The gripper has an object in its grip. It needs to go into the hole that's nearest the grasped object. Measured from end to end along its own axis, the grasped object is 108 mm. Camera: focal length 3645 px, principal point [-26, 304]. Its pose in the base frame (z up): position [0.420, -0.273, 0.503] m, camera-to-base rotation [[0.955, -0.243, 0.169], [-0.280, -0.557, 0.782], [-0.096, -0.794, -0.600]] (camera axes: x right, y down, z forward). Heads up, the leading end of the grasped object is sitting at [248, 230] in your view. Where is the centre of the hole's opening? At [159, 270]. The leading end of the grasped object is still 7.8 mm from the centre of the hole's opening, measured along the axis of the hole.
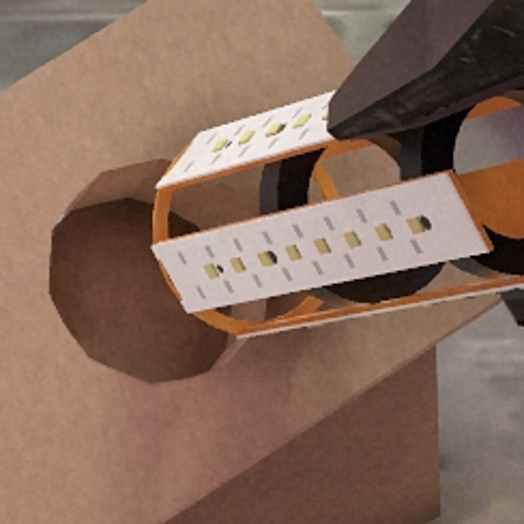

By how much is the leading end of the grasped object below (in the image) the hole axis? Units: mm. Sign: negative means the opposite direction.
-6
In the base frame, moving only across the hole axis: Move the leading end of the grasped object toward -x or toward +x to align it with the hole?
-x
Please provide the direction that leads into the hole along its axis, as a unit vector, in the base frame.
[0.00, 0.70, -0.71]
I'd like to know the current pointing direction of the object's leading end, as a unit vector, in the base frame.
[-0.22, 0.78, -0.59]
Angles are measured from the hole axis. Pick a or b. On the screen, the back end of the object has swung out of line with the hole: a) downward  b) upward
a
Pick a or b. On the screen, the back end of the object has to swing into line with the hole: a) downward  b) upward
b
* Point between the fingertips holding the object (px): [428, 233]
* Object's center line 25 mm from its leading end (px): [311, 215]
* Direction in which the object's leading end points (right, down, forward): [-0.38, 0.09, 0.92]
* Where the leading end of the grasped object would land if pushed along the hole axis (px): [239, 238]
